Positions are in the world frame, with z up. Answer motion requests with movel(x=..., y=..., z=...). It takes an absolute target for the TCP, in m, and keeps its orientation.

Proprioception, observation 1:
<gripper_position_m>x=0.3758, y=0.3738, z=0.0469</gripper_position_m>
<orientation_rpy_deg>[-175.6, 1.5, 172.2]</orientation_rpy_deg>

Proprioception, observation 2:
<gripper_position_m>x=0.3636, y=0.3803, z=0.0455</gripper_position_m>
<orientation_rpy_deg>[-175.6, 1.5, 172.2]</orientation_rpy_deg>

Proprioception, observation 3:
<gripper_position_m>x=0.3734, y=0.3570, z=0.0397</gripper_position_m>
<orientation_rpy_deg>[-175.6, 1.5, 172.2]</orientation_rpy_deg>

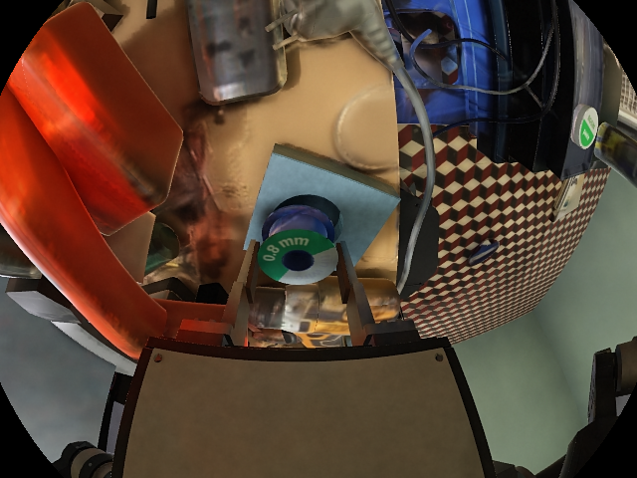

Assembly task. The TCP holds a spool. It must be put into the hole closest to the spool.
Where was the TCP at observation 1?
x=0.3758, y=0.3738, z=0.0469
